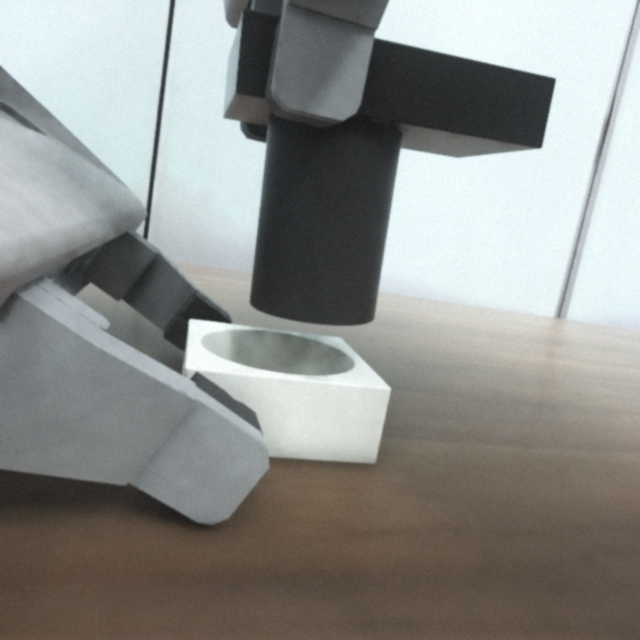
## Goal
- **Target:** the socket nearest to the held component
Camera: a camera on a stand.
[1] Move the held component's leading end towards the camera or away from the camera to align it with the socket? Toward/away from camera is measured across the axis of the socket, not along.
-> towards
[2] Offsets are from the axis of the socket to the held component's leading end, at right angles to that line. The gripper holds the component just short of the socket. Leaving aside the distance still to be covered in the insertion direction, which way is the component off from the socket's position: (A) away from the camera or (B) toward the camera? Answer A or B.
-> A
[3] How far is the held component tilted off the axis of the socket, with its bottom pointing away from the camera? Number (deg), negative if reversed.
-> 1.0
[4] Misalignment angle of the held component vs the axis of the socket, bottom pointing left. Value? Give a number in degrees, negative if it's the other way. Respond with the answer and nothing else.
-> -2.6
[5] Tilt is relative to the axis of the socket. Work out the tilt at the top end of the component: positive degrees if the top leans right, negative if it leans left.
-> -2.6°
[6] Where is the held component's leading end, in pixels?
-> (312, 310)
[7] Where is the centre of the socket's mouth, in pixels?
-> (278, 349)
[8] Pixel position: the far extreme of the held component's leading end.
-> (312, 299)
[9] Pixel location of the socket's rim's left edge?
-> (201, 336)
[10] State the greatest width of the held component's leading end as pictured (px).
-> 126
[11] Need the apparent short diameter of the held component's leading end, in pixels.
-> 24
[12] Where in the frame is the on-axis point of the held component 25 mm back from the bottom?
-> (323, 223)
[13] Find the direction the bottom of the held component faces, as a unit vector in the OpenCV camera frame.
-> [-0.13, 0.97, 0.20]
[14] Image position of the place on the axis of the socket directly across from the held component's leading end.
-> (284, 314)
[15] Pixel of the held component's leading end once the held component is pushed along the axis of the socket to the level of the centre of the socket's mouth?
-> (306, 342)
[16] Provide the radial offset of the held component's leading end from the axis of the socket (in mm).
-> 15.2
